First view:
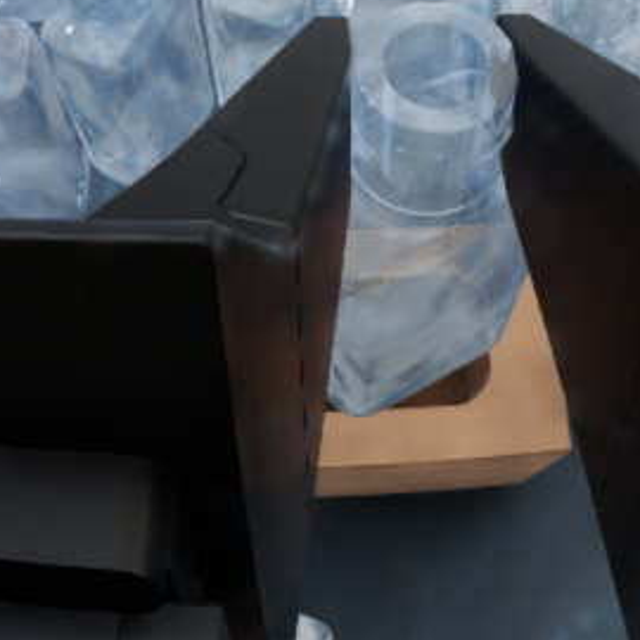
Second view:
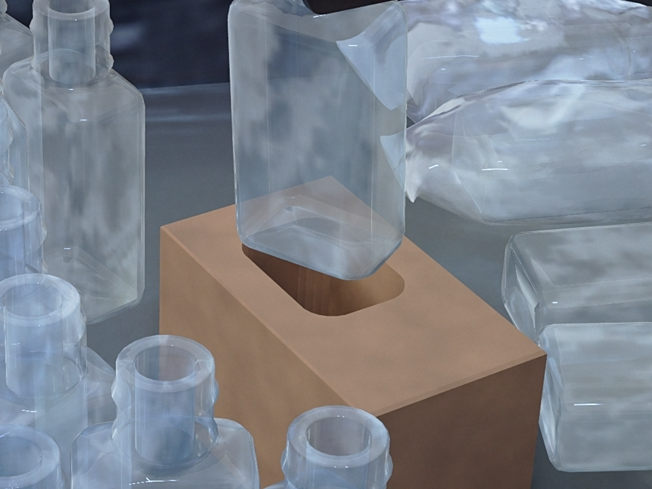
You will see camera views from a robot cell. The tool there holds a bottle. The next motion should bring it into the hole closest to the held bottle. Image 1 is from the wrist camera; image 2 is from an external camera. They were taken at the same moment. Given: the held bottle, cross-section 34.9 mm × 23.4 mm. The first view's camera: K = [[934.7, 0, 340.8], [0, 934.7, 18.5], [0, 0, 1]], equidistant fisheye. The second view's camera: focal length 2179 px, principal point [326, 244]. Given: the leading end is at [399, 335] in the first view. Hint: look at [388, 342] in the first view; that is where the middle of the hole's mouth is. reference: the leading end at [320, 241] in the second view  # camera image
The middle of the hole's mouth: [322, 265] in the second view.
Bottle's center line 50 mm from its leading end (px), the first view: [417, 204]
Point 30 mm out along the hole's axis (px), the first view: [400, 291]
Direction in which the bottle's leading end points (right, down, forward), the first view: [0.00, 0.64, 0.77]
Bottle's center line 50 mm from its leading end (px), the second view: [317, 46]
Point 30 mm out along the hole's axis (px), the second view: [329, 148]
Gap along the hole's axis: 5.2 mm
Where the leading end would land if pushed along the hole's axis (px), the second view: [319, 261]
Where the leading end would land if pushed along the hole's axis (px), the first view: [397, 342]

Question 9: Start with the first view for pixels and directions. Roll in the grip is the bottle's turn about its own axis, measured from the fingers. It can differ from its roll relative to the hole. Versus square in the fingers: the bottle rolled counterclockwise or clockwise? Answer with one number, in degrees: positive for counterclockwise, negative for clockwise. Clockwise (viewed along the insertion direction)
28

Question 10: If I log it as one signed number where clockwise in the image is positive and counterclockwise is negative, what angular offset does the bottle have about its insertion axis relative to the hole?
-26°

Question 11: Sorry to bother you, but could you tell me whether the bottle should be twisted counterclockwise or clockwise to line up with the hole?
Clockwise

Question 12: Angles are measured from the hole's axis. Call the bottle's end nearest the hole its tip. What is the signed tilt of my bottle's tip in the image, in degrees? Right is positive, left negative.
2°

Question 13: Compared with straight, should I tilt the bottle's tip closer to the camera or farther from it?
Farther from the camera.

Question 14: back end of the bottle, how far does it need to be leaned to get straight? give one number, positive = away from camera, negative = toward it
-4°

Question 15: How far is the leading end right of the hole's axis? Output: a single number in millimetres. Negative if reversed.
1.6

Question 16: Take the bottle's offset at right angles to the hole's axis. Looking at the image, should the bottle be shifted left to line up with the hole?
Yes

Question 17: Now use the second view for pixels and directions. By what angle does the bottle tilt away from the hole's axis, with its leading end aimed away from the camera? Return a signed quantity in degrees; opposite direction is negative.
4

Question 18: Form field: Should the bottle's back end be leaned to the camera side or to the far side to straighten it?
The back end should be leaned 4° to the far side.
